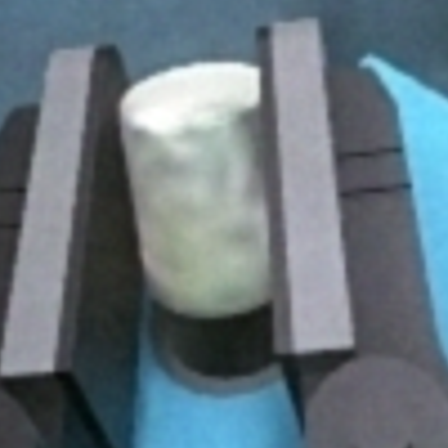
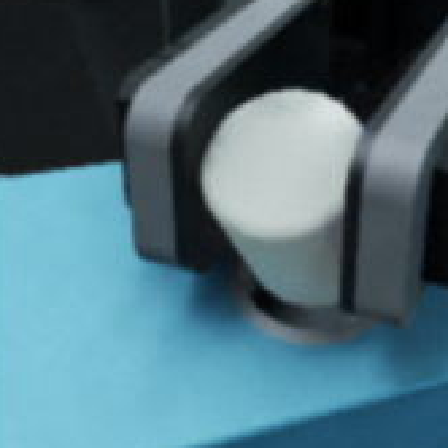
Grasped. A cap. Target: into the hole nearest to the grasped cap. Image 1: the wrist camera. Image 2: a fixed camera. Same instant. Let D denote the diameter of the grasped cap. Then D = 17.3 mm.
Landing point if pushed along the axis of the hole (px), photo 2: (317, 265)
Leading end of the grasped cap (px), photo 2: (319, 239)
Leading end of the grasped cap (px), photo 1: (225, 276)

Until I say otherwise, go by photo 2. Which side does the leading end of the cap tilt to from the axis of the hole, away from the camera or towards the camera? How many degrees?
Away, 16.8°
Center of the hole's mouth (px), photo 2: (314, 267)
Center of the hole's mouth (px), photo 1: (241, 304)
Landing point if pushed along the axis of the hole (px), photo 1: (239, 308)
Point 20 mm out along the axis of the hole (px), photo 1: (184, 174)

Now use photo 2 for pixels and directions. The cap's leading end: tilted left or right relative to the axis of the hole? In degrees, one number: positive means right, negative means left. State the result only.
12.6

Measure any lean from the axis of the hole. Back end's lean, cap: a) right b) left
b
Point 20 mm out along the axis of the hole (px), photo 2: (326, 157)
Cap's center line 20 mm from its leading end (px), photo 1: (196, 102)
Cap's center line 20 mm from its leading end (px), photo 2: (285, 164)

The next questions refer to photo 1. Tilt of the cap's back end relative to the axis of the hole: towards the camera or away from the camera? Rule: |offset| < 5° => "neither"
Away

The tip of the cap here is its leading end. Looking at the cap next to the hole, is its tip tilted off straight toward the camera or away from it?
Its tip is tilted off toward the camera.

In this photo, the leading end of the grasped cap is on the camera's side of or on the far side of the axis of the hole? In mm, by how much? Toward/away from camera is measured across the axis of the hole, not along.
Camera's side, 0.3 mm
